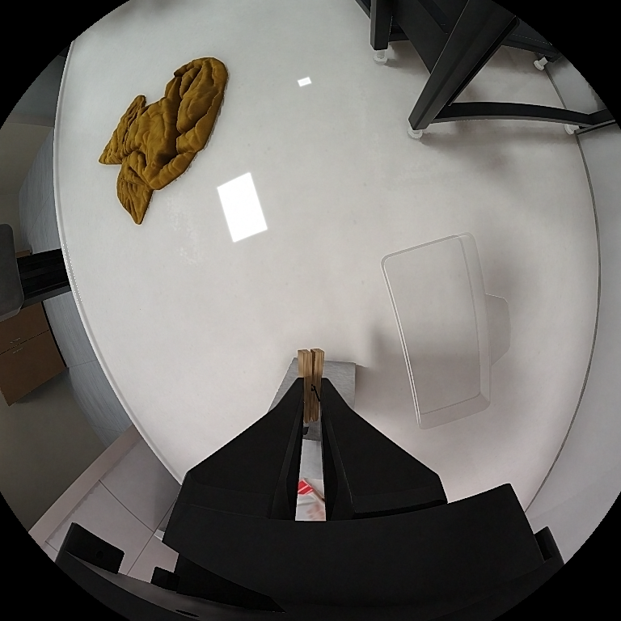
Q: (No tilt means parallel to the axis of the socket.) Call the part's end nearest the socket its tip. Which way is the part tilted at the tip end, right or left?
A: Left
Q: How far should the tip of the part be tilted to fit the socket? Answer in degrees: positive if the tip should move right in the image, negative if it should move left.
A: +2°
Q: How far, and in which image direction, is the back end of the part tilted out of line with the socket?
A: 2° to the right
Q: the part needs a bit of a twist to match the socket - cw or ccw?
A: cw
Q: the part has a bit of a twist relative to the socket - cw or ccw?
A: ccw
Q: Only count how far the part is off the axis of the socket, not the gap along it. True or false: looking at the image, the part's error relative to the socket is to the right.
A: True
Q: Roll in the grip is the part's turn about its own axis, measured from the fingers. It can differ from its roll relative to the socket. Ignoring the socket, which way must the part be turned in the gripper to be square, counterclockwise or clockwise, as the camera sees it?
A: It must be turned clockwise in the gripper.
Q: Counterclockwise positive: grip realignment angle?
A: -23°
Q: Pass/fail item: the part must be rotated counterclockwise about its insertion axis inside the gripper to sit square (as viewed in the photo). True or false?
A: False
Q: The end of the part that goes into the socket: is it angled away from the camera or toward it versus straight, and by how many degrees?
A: Toward the camera, 11°
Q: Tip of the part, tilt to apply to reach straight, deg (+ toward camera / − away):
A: -11°
